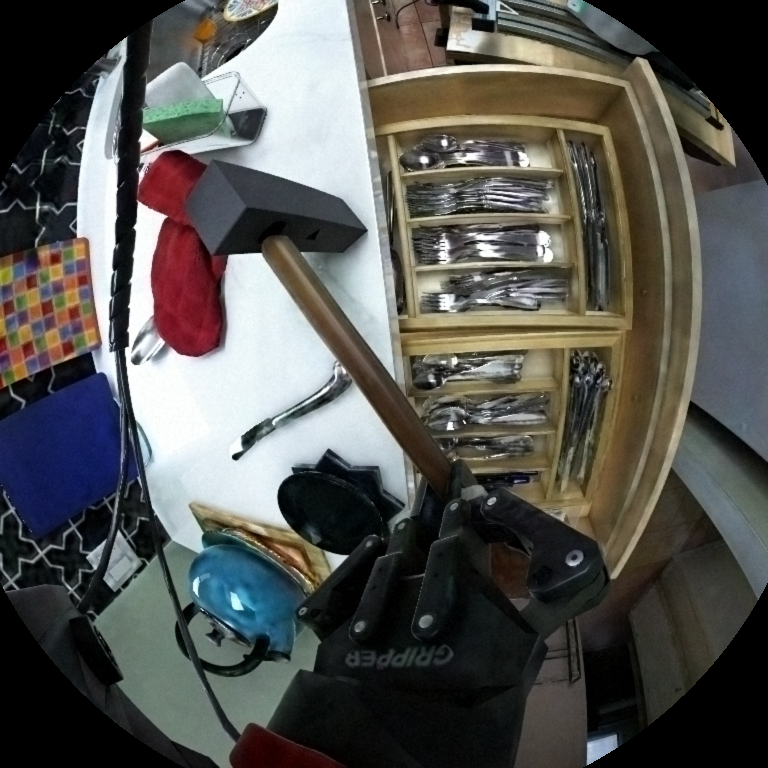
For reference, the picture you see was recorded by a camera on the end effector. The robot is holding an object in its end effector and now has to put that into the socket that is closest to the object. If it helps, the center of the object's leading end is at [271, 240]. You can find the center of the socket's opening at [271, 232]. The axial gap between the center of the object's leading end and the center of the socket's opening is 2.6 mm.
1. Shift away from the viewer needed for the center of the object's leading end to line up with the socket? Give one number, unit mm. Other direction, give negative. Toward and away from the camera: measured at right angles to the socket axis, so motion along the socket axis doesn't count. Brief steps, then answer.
Leading end at [271, 240], socket at [271, 232]
Gap along the axis ≈ 2.6 mm
Pushed straight in, it lands at [268, 237]
Its miss has a component of 2.2 px away from the viewer
Scale that way ≈ 0.85 px/mm
Offset = 2.2 / 0.85 = 2.6 mm
Answer: -2.6
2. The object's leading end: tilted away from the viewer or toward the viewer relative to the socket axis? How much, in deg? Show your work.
If it were straight, the object would be seen about 63° from end-on
It's seen about 64° from end-on
Its rear end leans 64 - 63 = 1° away from the viewer, so its leading end points toward the viewer
Answer: 1 degree toward
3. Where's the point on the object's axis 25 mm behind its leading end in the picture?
[296, 276]
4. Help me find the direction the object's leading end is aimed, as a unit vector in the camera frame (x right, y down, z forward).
[-0.58, -0.80, -0.16]
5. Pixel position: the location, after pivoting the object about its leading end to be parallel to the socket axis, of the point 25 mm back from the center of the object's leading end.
[296, 275]
